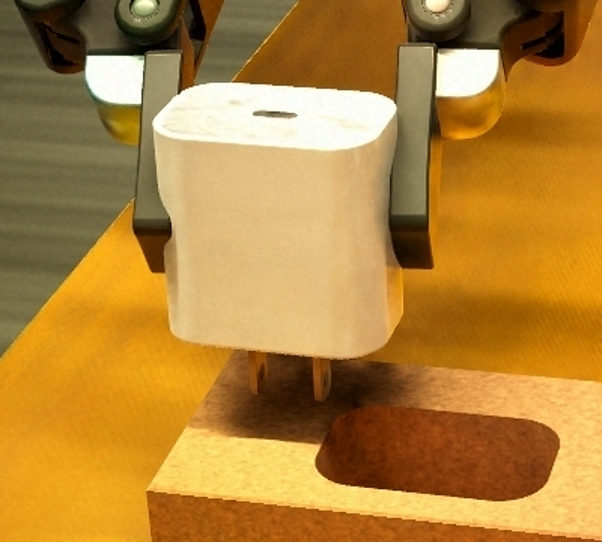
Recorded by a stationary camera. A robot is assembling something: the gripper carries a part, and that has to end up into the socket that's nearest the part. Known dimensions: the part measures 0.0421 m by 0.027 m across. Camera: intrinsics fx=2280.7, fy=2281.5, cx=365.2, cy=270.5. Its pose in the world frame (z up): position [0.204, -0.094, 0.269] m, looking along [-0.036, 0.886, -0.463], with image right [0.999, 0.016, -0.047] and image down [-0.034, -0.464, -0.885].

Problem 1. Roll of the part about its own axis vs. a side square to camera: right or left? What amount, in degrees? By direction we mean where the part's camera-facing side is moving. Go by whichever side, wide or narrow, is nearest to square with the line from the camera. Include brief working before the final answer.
Across its lower end, its midline runs from (256, 390) to (326, 397)
Square to the camera, that would run from (254, 396) to (328, 391)
So it's rolled about 19° left
=> left, 19°

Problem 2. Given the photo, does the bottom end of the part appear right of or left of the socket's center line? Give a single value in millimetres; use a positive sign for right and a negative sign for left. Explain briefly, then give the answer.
Lower end at (291, 394), socket at (437, 451)
Gap along the axis ≈ 3.4 mm
Pushed straight in, it lands at (292, 409)
Its miss has a component of 142.8 px left
Scale that way ≈ 5.32 px/mm
Offset = 142.8 / 5.32 = 26.8 mm
=> -26.8

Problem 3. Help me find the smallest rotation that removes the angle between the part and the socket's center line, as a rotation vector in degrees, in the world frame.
[2, -1, 0]

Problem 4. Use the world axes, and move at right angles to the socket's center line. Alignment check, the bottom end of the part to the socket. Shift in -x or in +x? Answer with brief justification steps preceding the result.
Move right ≈ 26.8 mm, along [1.00, 0.05, 0.00]
Move away from the camera ≈ -18.0 mm, along [-0.05, 1.00, 0.00]
x: 26.8 × 1.0 + -18.0 × -0.05 = 27.7 mm
=> +x

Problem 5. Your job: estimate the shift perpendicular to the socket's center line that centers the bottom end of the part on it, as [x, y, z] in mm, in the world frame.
[27.6, -16.8, 0.0]

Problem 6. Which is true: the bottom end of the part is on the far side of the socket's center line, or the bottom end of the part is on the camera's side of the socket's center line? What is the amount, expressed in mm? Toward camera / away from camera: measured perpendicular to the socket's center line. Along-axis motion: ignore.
far side, 18.0 mm

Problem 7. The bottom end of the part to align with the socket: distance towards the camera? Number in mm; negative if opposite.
18.0

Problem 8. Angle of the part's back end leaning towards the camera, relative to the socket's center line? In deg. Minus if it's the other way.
-2

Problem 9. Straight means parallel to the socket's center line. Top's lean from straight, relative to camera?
2° away from the camera.

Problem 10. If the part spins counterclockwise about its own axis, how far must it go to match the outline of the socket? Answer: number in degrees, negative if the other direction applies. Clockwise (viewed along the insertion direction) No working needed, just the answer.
1

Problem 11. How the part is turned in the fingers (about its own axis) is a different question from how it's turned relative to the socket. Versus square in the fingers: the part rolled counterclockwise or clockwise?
clockwise

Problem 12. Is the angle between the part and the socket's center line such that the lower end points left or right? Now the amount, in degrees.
left, 1°

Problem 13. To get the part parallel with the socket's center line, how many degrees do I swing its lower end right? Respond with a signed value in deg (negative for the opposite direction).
1

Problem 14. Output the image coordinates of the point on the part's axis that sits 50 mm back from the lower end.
(277, 152)

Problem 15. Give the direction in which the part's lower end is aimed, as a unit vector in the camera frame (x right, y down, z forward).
[0.04, 0.90, 0.44]

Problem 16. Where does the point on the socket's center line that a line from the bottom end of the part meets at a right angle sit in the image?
(437, 436)
